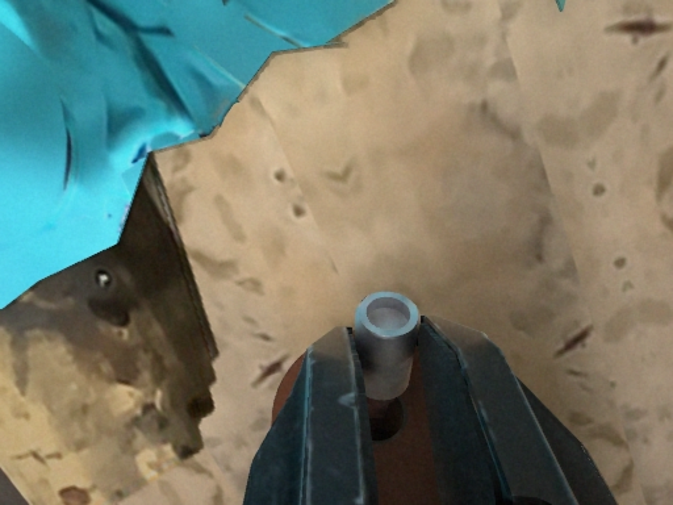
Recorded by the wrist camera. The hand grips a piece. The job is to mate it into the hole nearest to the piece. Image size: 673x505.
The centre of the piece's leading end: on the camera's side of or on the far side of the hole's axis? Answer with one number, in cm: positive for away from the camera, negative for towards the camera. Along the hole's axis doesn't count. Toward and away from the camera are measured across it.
-0.41

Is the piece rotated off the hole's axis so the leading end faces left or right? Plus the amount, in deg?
1° left

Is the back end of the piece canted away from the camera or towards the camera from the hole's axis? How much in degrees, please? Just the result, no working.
5° away
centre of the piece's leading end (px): [375, 417]
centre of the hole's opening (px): [375, 413]
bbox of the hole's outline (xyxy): [346, 387, 403, 440]
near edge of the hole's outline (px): [372, 440]
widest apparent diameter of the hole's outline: 58 px
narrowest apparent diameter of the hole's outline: 53 px
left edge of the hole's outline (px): [347, 409]
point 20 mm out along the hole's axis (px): [380, 368]
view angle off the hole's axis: 27°
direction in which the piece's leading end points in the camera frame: [-0.02, 0.74, 0.67]
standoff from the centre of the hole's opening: 0.63 cm
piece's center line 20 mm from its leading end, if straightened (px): [380, 370]
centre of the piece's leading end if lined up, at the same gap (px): [376, 400]
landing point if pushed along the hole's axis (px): [373, 429]
